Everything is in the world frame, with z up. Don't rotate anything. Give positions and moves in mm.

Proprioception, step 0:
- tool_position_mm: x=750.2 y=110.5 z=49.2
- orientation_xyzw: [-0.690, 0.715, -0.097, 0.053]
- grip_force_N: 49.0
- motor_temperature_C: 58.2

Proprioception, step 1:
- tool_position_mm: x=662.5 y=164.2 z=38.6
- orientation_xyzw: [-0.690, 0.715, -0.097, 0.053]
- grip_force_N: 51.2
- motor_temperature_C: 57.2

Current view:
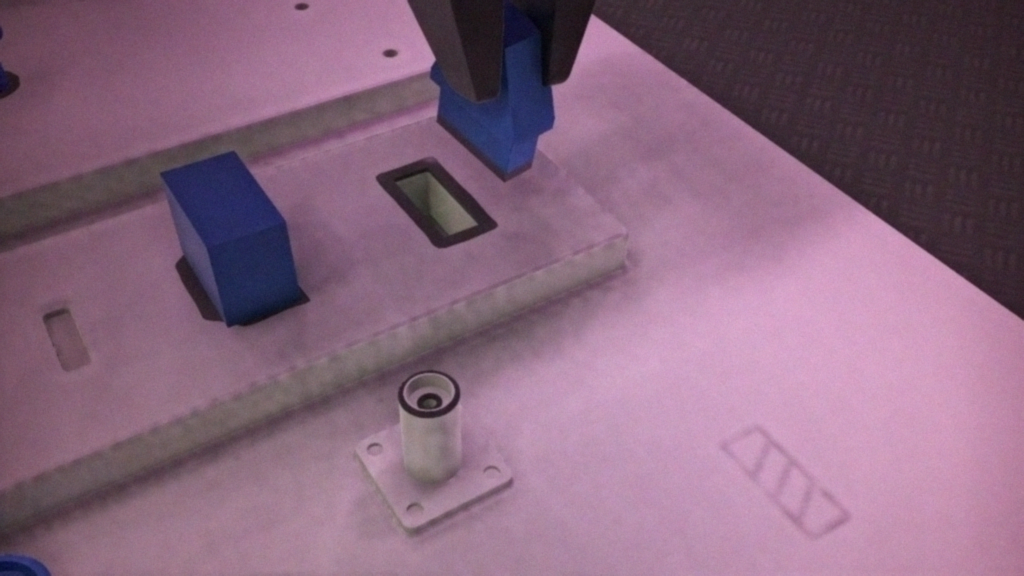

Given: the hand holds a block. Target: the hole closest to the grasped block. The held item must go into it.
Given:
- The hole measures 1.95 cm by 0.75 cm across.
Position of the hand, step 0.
x=750.2 y=110.5 z=49.2
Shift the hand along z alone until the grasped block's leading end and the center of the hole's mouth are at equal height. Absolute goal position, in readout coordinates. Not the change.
x=662.5 y=164.2 z=30.4
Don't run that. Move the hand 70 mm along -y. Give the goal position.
x=662.5 y=94.2 z=38.6
